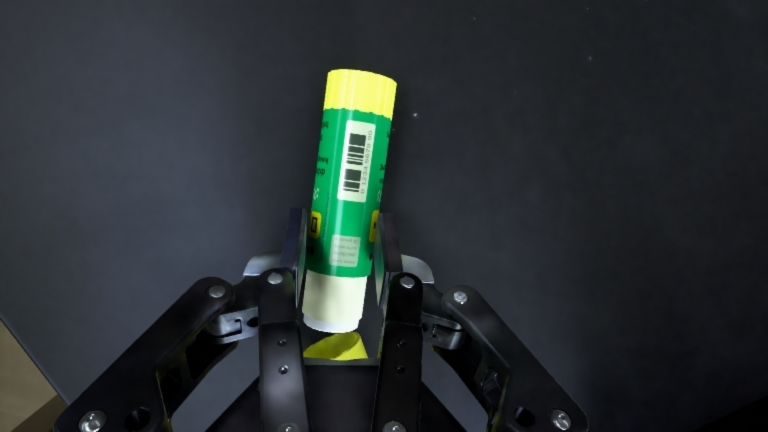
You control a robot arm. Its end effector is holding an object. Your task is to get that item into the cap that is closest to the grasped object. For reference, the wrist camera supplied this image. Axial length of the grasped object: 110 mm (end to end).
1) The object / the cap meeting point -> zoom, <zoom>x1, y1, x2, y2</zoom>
<zoom>200, 80, 510, 390</zoom>
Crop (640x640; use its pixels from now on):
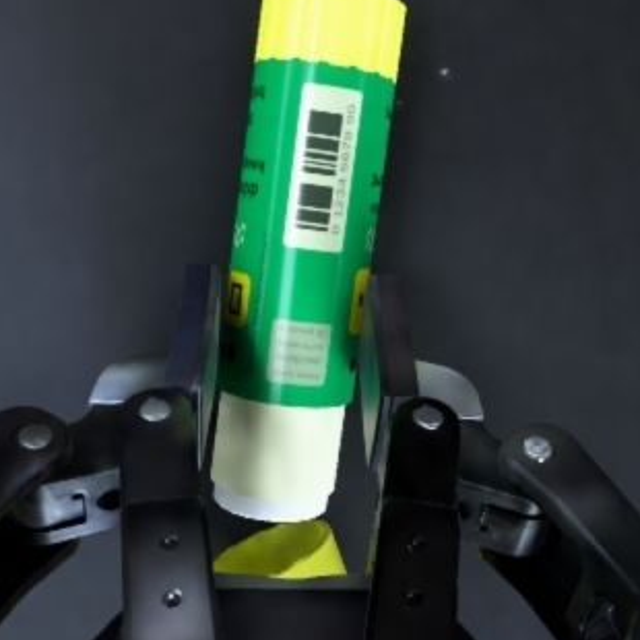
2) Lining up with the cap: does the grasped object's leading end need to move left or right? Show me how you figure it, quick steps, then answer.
Leading end at (269,502), cap at (266,552)
Gap along the axis ≈ 11.9 mm
Pushed straight in, it lands at (288,551)
Its miss has a component of 21.1 px right
Scale that way ≈ 4.59 px/mm
Offset = 21.1 / 4.59 = 4.6 mm
Final answer: left
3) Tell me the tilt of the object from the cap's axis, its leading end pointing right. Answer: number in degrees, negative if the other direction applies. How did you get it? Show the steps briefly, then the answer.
Leading end at (269,502)
50 mm back along its center line: (299,277)
If it were straight, that would be at (189,289)
The difference has a component of 106.2 px right
At about 4.7 px/mm, that's 106.2 / 4.7 = 22.6 mm
Its back end leans asin(22.6 / 50) = 27° that way, so its leading end points left
Final answer: -27
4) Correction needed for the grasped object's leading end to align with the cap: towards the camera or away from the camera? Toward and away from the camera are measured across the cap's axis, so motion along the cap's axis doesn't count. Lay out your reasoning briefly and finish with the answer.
Leading end at (269,502), cap at (266,552)
Gap along the axis ≈ 11.9 mm
Pushed straight in, it lands at (288,551)
Its miss has a component of 8.0 px towards the camera
Scale that way ≈ 1.56 px/mm
Offset = 8.0 / 1.56 = 5.1 mm
Final answer: away
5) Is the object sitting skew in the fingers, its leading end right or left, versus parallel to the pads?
left
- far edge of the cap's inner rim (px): (259,533)
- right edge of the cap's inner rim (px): (323,527)
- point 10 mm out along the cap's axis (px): (250,512)
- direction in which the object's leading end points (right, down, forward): [-0.14, 0.99, 0.07]
